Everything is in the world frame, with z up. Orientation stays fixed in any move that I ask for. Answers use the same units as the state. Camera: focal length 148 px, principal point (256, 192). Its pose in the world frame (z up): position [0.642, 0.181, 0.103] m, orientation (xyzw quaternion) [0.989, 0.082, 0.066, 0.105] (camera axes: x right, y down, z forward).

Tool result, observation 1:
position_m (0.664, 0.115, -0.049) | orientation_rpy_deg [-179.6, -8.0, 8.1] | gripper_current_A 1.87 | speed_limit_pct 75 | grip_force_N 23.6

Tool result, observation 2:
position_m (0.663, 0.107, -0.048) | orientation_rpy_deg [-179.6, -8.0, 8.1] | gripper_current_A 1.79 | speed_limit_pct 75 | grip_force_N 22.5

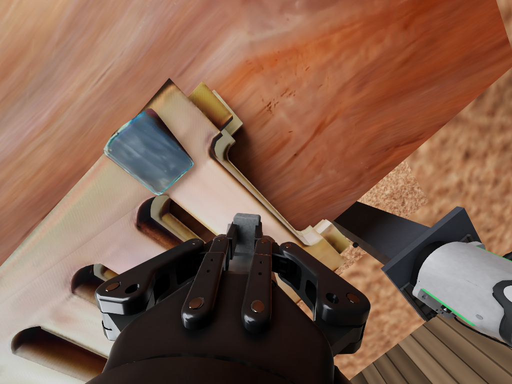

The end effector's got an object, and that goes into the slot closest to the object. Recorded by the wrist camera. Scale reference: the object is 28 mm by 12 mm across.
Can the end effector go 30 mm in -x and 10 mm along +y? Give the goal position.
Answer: (0.633, 0.117, -0.048)

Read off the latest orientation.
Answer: [-179.6, -8.0, 8.1]

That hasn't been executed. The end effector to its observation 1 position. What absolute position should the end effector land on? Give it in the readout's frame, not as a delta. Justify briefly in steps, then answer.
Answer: Now at (0.663, 0.107, -0.048)
Move by (0.001, 0.008, -0.001)
x: 0.663 + 0.001 = 0.664
y: 0.107 + 0.008 = 0.115
z: -0.048 - 0.001 = -0.049
Answer: (0.664, 0.115, -0.049)
